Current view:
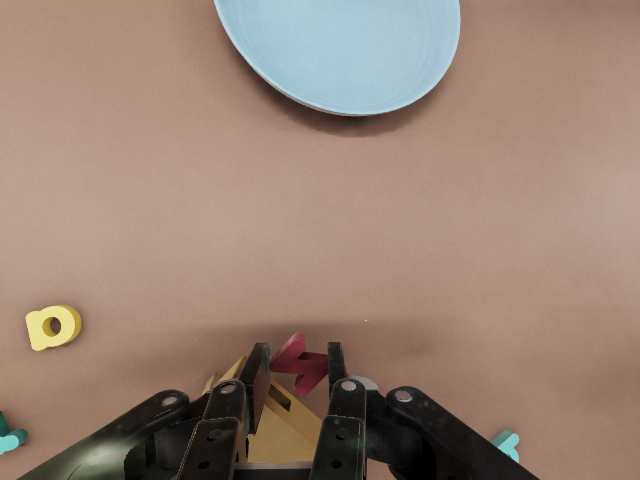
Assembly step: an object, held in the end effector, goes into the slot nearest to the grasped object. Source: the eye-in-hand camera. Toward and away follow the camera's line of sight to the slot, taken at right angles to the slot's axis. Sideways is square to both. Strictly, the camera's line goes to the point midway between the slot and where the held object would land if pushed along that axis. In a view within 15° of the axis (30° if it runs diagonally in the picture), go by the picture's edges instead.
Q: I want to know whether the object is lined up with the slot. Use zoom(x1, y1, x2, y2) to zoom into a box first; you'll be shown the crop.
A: zoom(200, 320, 360, 480)
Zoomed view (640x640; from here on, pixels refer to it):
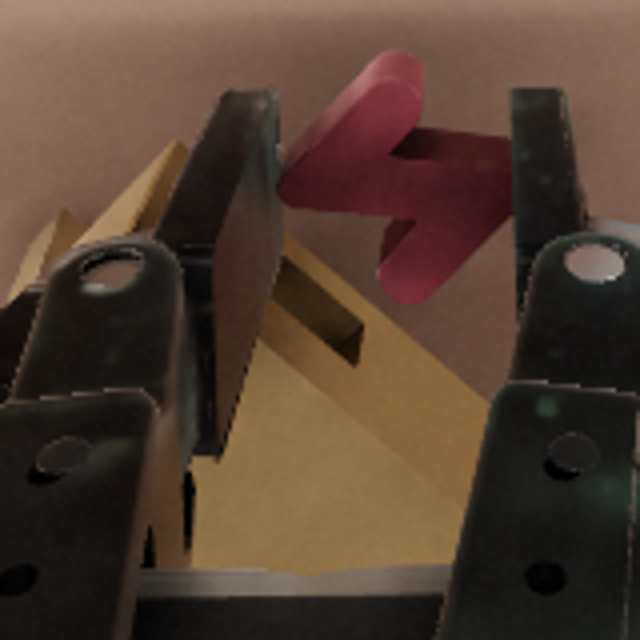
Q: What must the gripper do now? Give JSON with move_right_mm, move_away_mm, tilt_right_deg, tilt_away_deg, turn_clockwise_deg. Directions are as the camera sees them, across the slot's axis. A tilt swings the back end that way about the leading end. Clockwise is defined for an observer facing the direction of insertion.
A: {"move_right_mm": 0.1, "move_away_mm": 9.5, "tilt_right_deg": 1, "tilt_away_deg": -1, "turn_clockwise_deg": 1}
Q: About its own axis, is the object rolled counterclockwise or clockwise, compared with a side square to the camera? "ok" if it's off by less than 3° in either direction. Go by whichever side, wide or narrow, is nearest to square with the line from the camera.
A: counterclockwise
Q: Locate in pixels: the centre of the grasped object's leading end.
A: x=342, y=236
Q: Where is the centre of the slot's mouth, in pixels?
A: x=292, y=288
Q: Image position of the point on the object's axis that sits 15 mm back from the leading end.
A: x=422, y=154
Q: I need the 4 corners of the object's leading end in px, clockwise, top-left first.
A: x=280, y=162, x=411, y=272, x=407, y=313, x=268, y=199
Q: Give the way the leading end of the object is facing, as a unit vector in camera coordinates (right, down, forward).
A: [-0.67, 0.73, 0.12]
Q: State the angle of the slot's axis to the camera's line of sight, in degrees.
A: 59°
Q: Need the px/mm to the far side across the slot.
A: 4.2
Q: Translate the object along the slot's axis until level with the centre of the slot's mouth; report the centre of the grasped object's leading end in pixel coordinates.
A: x=261, y=318
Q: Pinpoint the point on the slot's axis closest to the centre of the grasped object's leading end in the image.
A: x=368, y=211
